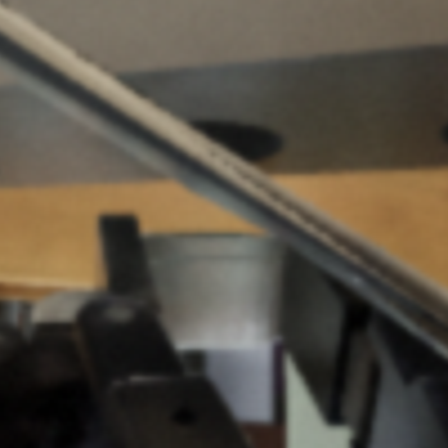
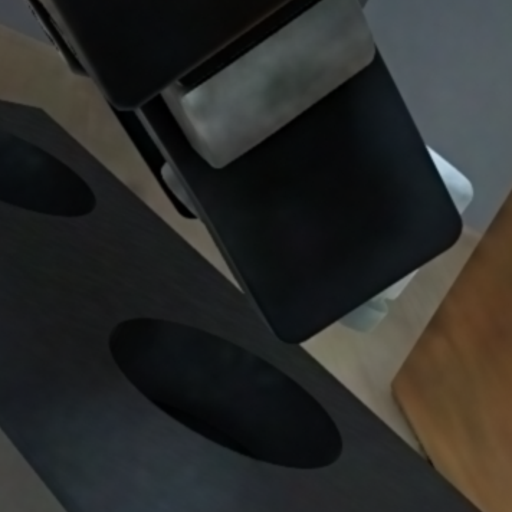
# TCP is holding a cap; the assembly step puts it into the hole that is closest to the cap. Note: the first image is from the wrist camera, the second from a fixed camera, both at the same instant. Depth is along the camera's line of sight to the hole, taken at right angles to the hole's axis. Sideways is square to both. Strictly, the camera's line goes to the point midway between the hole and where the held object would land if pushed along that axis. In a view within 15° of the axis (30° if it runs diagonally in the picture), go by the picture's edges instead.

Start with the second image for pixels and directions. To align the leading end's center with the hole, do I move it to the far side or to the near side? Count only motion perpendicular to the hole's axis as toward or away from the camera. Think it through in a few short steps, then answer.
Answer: The second image: leading end at (264, 250), hole at (225, 389)
The first image: leading end at (202, 234), hole at (201, 146)
Let g be the gap along the axis, d the offset away from the second image's camera, and s the offset to the right in the second image
s ≈ -3.9 mm
In the second image it looks 16.1 mm out along the axis: 0.93 g + 0.38 d = 16.1
In the first image it looks 0.2 mm across the axis (right is positive): 0.75 d - 0.66 s = 0.2
Solving: g = 18.6 mm, d = -3.2 mm
Answer: far side
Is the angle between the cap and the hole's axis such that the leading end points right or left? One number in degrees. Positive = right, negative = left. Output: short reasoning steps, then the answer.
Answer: Leading end at (264, 250)
10 mm back along its center line: (321, 179)
If it were straight, that would be at (307, 173)
The difference has a component of 16.1 px right
At about 9.05 px/mm, that's 16.1 / 9.05 = 1.8 mm
Its back end leans asin(1.8 / 10) = 10° that way, so its leading end points left
Answer: -10
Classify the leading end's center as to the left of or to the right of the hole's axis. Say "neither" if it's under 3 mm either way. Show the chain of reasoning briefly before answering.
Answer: Leading end at (264, 250), hole at (225, 389)
Gap along the axis ≈ 18.6 mm
Pushed straight in, it lands at (192, 382)
Its miss has a component of 32.6 px left
Scale that way ≈ 8.36 px/mm
Offset = 32.6 / 8.36 = 3.9 mm
Answer: left
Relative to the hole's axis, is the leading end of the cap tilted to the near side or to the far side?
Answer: near side
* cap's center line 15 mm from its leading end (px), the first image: (201, 314)
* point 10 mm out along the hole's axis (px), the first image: (201, 196)
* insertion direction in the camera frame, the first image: [0.05, -0.98, 0.20]
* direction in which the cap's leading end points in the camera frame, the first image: [0.01, -1.00, -0.03]
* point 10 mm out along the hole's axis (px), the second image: (264, 320)
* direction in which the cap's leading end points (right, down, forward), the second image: [-0.57, 0.75, 0.33]
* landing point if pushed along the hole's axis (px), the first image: (202, 138)
